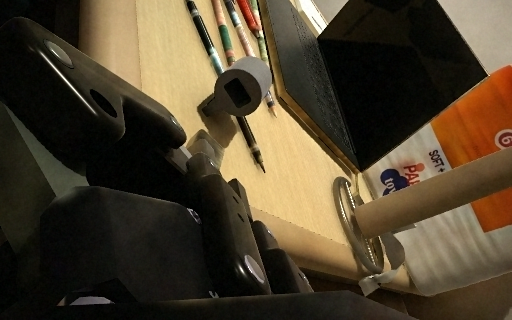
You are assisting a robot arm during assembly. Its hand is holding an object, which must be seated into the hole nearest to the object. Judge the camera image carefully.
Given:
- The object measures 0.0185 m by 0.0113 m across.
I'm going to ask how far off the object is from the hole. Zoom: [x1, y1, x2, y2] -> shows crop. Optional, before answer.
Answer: [130, 60, 270, 200]
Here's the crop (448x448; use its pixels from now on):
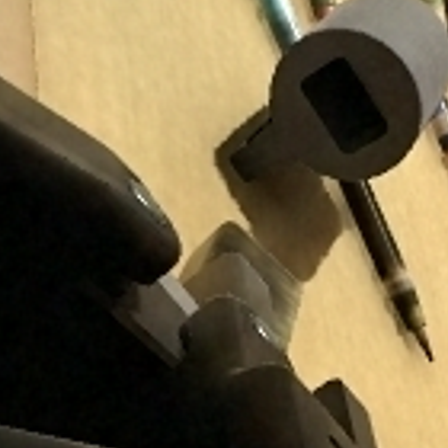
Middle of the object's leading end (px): (247, 271)
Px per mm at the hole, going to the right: 4.3
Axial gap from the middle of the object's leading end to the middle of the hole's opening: 79.9 mm
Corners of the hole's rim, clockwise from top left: (296, 82), (342, 54), (392, 130), (345, 157)
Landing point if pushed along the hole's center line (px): (358, 130)
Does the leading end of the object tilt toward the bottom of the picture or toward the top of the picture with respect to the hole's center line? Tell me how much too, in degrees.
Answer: 3° down
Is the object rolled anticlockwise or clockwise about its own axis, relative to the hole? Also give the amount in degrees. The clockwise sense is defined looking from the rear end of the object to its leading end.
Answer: 11° anticlockwise
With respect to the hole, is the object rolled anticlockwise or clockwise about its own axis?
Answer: Anticlockwise
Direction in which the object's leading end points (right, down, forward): [0.03, -0.39, 0.92]
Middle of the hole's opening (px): (344, 106)
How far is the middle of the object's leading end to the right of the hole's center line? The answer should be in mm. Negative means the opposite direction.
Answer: +3.2
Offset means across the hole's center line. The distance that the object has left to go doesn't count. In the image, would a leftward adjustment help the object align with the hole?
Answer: Yes
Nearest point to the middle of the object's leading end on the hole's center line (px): (228, 241)
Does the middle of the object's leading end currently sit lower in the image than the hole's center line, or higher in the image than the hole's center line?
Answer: Lower
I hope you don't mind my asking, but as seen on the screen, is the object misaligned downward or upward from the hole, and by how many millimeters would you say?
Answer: Downward, 5.4 mm
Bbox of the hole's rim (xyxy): [296, 54, 392, 157]
